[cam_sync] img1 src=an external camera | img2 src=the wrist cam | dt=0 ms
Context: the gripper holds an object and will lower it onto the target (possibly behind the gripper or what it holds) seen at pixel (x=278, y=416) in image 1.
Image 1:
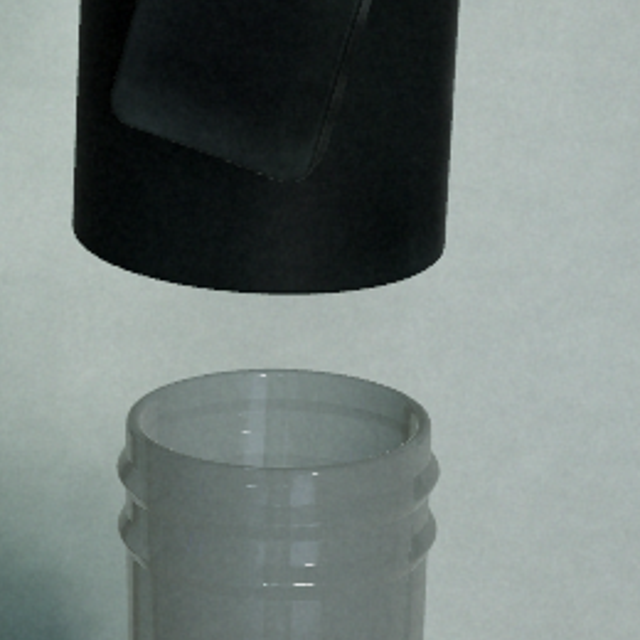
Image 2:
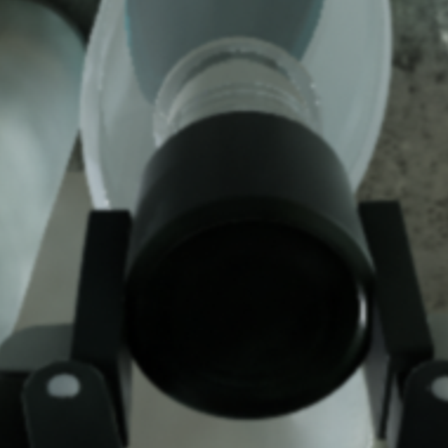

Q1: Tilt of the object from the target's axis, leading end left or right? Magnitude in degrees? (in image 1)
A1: left, 2 degrees
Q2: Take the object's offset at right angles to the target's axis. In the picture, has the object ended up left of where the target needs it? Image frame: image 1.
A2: Yes
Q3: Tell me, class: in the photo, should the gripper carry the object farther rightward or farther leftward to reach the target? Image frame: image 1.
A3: It should carry it farther rightward.
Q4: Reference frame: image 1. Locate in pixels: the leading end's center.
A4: [257, 237]
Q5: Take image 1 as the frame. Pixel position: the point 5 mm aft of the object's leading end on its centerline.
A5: [260, 194]
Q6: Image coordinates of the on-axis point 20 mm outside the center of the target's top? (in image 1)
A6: [280, 245]
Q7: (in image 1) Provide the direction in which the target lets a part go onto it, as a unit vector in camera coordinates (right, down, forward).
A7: [0.01, 0.95, 0.31]
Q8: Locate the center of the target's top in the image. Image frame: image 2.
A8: [245, 182]
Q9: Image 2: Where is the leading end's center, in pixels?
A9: [244, 210]
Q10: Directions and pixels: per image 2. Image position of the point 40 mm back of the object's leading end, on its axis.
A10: [251, 318]
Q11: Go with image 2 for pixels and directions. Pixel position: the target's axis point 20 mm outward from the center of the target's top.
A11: [248, 220]
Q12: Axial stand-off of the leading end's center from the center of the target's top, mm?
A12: 21.0 mm
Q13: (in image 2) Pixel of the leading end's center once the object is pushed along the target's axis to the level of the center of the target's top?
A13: [240, 172]
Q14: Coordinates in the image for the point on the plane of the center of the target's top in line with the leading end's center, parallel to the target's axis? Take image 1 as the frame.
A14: [256, 416]
